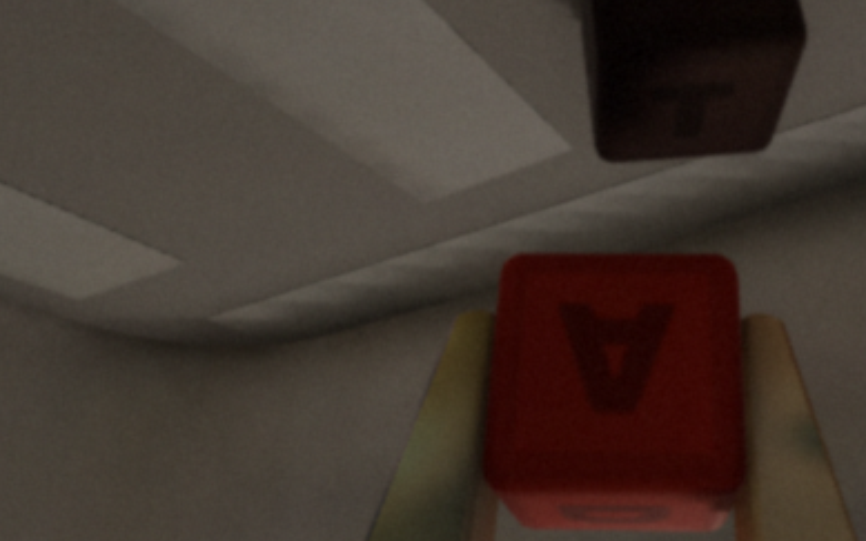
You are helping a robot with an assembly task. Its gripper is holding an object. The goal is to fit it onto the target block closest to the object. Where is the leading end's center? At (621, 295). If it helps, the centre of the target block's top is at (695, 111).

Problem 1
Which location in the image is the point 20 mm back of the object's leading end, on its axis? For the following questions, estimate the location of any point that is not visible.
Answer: (619, 416)
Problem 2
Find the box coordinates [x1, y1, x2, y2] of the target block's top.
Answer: [601, 42, 808, 168]
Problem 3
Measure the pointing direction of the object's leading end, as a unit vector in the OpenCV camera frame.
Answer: [0.02, -0.90, 0.44]
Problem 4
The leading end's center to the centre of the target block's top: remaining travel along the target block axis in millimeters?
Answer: 31.7 mm
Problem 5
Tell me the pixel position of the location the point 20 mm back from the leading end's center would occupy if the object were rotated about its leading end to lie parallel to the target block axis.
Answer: (636, 416)
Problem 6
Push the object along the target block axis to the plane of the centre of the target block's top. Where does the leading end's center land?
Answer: (602, 132)
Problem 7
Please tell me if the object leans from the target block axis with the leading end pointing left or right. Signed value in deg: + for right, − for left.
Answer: 7
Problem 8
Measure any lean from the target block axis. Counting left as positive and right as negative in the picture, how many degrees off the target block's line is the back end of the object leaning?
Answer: 7°
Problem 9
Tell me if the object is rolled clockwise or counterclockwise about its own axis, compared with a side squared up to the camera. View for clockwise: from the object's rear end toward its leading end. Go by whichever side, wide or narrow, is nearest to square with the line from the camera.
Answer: Counterclockwise
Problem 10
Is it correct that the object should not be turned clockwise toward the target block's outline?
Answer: No
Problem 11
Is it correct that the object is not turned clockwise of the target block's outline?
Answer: Yes
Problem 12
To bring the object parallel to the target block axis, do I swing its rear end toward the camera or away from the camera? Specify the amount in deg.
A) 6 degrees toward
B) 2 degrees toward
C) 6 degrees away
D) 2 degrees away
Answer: D
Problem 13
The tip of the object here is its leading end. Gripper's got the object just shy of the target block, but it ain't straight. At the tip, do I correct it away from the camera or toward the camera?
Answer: Toward
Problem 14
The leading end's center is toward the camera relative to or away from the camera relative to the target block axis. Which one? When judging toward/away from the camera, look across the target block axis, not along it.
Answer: Away
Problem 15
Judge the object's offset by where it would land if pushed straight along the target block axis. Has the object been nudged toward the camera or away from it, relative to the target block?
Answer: Away from it
